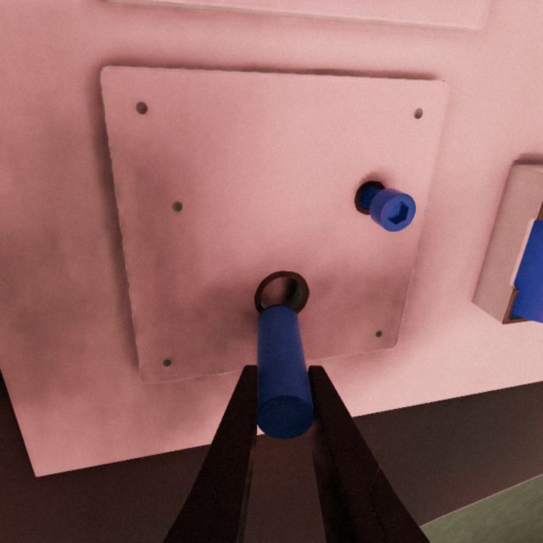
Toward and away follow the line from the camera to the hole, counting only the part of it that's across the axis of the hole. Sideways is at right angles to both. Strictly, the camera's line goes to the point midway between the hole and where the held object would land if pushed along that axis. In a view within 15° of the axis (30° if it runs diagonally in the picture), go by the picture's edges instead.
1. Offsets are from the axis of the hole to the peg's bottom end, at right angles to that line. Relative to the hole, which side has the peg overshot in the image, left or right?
Left

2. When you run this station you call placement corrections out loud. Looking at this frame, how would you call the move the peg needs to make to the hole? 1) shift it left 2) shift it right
2

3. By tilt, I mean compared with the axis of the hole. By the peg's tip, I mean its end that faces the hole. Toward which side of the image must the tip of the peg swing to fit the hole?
Left

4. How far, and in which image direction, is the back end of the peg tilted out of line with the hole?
12° to the left

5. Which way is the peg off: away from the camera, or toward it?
away

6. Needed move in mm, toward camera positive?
6.8 mm

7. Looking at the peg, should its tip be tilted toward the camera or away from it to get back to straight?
toward

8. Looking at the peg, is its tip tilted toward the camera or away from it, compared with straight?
away
